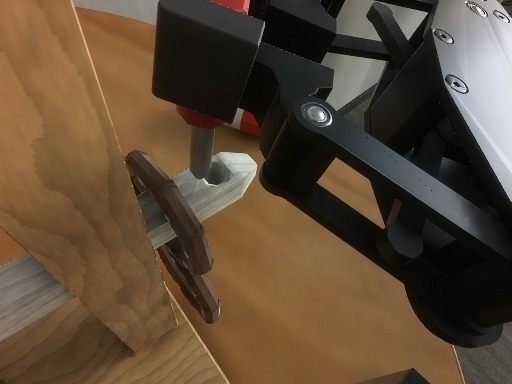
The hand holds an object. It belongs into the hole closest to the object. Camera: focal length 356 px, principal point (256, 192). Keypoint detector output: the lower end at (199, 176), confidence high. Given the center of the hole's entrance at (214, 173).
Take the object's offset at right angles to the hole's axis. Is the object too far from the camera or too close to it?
Too close to the camera, by 3 mm.
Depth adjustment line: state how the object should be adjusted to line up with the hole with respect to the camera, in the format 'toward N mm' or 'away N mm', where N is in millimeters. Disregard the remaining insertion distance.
away 3 mm
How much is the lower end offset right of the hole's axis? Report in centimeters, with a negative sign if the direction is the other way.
-0.5
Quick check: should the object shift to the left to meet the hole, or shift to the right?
It should shift to the right.
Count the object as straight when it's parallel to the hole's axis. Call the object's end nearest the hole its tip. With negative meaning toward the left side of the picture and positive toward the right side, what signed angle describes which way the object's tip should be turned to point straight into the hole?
+4°
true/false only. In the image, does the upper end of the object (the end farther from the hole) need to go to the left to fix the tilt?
true
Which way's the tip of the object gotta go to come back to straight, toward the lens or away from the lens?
Away
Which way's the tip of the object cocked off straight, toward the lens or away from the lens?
Toward
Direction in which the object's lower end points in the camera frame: [-0.18, 0.58, 0.80]
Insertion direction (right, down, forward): [-0.11, 0.54, 0.83]
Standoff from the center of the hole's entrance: 0.3 cm
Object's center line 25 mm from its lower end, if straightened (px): (196, 119)
